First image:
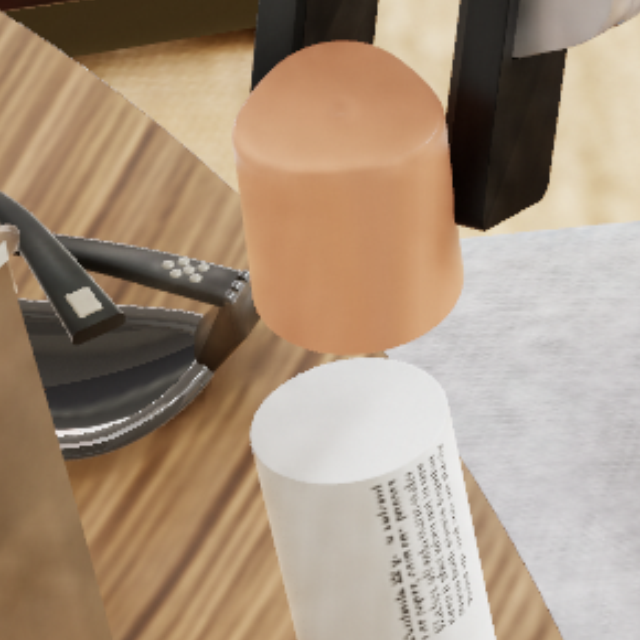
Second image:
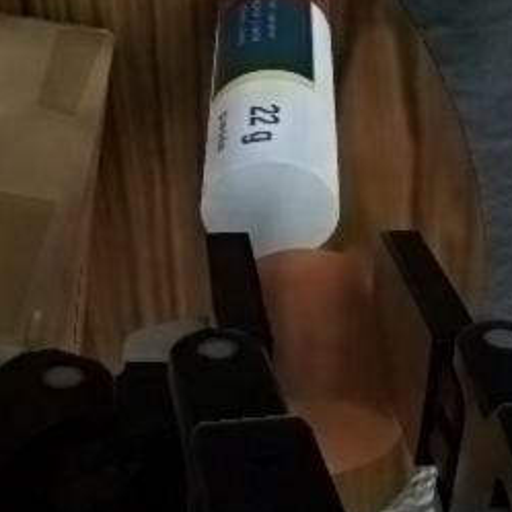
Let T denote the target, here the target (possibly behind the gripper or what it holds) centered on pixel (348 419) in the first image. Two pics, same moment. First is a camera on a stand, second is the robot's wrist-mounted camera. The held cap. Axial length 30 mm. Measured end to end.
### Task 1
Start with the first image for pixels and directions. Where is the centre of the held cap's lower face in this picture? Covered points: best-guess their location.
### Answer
(358, 284)
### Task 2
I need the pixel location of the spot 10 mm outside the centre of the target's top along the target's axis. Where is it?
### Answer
(335, 360)
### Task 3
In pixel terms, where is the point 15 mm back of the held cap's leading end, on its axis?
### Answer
(347, 197)
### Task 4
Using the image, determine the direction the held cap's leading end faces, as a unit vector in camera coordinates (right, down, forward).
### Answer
[0.09, 0.74, 0.67]
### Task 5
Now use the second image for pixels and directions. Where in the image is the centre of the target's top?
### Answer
(269, 213)
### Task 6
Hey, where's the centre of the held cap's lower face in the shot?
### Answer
(296, 298)
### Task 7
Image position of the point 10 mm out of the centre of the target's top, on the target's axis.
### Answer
(268, 250)
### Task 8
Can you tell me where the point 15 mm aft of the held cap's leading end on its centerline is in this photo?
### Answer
(305, 368)
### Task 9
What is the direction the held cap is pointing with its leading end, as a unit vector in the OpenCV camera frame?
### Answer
[0.01, -0.68, 0.73]
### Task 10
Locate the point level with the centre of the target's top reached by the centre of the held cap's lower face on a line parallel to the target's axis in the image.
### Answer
(297, 209)
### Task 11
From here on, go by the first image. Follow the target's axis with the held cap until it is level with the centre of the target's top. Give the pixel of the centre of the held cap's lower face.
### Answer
(387, 419)
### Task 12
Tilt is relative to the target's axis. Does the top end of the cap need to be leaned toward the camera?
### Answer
No
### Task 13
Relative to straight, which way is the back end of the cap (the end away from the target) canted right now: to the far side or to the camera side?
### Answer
Camera side
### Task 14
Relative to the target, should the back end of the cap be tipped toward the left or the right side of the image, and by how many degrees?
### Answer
Toward the left side, 3.9 degrees
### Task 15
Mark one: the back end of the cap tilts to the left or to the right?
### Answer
right
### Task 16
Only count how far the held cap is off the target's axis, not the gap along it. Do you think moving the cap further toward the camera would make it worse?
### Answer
Yes
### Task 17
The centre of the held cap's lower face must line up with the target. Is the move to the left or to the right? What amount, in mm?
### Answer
5.1 mm left
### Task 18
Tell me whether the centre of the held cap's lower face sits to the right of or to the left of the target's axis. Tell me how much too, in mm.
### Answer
5.1 mm right
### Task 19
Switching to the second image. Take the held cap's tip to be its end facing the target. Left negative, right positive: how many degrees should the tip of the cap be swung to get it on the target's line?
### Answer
6.4°
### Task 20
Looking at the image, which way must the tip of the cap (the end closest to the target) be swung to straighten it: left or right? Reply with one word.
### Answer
right
